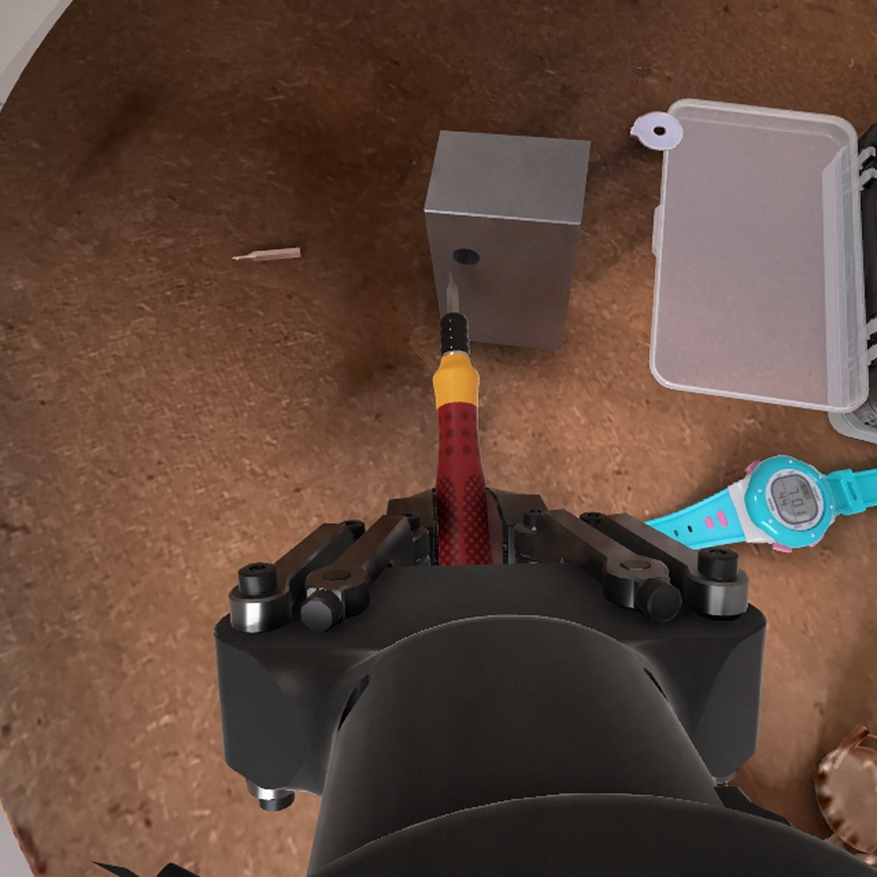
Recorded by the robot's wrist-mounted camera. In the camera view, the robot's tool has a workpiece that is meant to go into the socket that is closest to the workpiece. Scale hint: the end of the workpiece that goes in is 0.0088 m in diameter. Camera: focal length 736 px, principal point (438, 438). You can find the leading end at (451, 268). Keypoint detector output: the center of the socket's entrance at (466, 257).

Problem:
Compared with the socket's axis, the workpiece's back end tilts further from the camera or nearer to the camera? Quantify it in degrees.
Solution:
nearer, 1°
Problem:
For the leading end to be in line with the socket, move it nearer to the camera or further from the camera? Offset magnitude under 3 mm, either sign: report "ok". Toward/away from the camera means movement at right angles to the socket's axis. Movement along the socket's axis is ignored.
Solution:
ok
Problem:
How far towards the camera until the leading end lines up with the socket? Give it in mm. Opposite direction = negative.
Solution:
0
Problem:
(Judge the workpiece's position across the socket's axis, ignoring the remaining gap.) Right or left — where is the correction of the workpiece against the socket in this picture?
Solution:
Right
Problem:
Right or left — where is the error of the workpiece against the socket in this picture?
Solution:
Left
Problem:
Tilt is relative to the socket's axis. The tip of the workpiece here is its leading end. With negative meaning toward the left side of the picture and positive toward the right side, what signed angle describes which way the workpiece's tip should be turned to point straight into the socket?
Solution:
+11°
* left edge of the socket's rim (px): (452, 254)
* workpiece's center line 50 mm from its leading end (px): (456, 396)
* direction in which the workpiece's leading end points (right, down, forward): [-0.03, -0.94, 0.35]
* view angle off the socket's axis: 56°
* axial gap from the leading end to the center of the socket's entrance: 6 mm
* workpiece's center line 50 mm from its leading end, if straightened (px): (427, 395)
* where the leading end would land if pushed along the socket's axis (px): (453, 255)
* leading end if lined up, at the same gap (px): (463, 270)
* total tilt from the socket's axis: 11°
